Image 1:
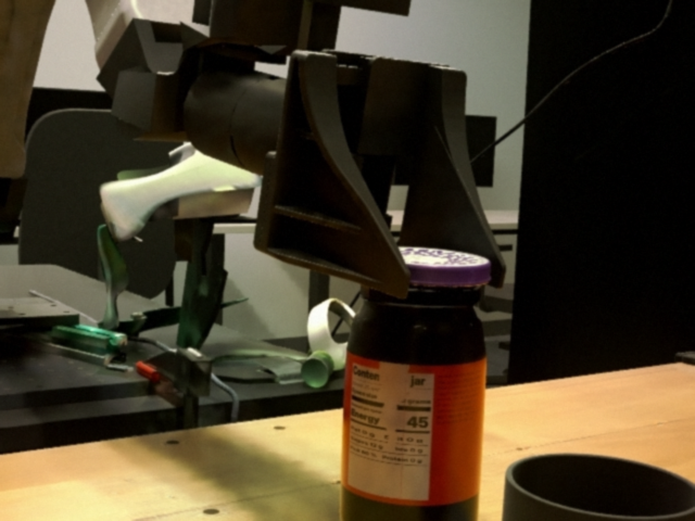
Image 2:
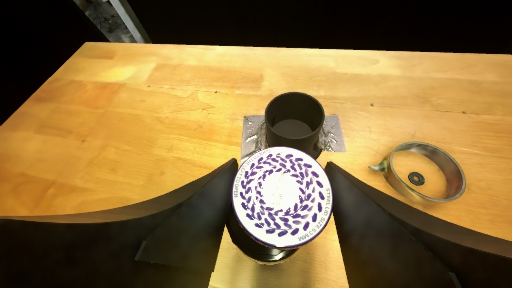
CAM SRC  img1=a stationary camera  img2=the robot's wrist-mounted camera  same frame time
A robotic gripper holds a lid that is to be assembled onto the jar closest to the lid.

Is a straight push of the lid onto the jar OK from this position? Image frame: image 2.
Not yet. Swing the lid's upper end 2 degrees down in the image, pivoting on its leading end. Shift the lid 10.6 mm left and 9.2 mm down in the image. Then guide it straight on.
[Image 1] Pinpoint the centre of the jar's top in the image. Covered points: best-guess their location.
[420, 283]
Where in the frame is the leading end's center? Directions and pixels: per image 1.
[422, 274]
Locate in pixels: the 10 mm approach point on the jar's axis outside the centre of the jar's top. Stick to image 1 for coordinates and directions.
[421, 263]
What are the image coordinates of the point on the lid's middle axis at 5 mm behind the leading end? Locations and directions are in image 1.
[423, 264]
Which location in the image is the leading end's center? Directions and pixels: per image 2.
[280, 193]
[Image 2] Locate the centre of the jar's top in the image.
[265, 209]
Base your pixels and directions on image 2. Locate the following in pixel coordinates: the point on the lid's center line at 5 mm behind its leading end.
[280, 191]
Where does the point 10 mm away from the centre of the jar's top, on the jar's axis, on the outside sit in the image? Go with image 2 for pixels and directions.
[264, 206]
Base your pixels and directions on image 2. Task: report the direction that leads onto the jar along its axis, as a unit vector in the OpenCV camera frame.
[0.10, 0.47, 0.88]
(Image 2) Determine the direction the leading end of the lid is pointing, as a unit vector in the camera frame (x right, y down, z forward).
[0.10, 0.50, 0.86]
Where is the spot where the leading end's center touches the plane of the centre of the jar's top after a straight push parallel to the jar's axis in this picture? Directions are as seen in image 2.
[280, 195]
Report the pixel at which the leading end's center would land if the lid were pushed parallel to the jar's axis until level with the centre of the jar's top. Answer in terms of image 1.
[421, 287]
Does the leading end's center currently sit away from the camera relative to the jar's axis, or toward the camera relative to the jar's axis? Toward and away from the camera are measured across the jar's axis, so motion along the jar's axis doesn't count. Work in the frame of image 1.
toward
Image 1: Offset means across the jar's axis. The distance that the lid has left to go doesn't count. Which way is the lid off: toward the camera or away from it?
Toward the camera, 14.0 mm.
